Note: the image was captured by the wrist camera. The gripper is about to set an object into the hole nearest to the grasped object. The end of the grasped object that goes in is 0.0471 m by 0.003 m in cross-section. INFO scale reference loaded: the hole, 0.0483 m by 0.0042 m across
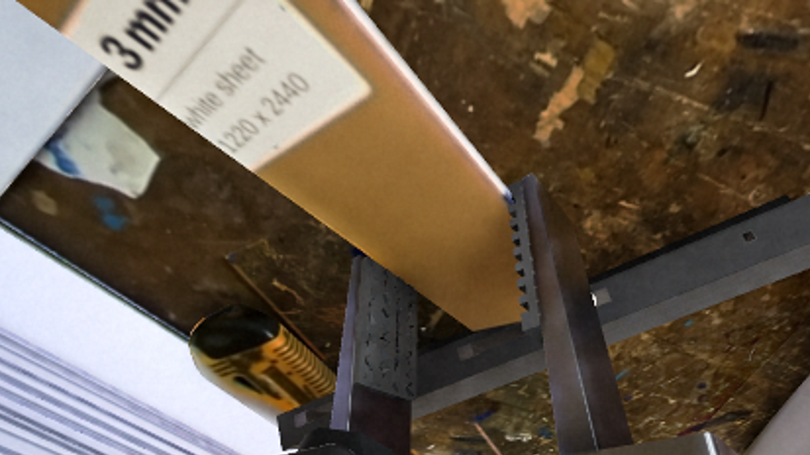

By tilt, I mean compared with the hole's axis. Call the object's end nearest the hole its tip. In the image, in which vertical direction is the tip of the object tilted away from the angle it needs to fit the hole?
Down

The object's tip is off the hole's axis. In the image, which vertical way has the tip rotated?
Down

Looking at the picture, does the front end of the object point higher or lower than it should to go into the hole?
lower

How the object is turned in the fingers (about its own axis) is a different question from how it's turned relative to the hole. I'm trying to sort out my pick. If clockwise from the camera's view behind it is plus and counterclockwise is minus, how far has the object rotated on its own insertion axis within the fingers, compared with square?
6.0°

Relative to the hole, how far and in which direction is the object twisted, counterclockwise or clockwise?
It's twisted 15.4° clockwise.

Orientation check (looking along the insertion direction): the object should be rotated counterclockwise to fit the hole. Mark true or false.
True

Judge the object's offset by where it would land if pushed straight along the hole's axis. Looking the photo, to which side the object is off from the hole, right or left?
Right

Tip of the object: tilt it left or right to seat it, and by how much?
Left by 13.6°

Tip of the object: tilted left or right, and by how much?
Right by 13.6°
